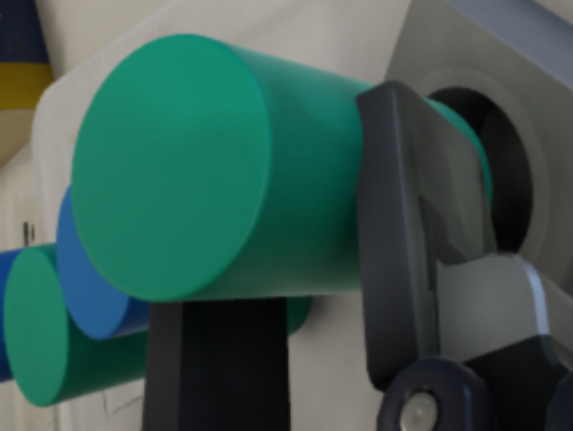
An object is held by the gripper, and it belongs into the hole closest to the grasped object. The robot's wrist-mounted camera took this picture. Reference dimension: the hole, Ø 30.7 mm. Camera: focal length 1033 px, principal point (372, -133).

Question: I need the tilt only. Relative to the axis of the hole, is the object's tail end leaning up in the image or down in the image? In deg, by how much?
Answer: 7 degrees up

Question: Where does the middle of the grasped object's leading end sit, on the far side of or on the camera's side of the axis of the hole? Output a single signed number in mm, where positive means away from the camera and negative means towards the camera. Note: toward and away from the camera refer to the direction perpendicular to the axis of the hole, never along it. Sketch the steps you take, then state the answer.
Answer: Leading end at (408, 191), hole at (460, 180)
Gap along the axis ≈ 11.9 mm
Pushed straight in, it lands at (459, 182)
Its miss has a component of 1.4 px away from the camera
Scale that way ≈ 4.34 px/mm
Offset = 1.4 / 4.34 = 0.3 mm
Answer: 0.3

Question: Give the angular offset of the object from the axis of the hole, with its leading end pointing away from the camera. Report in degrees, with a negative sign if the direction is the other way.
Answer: 19

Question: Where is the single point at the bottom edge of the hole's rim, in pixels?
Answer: (477, 278)

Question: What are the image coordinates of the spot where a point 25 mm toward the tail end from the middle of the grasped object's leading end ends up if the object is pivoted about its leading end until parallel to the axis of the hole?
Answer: (284, 211)
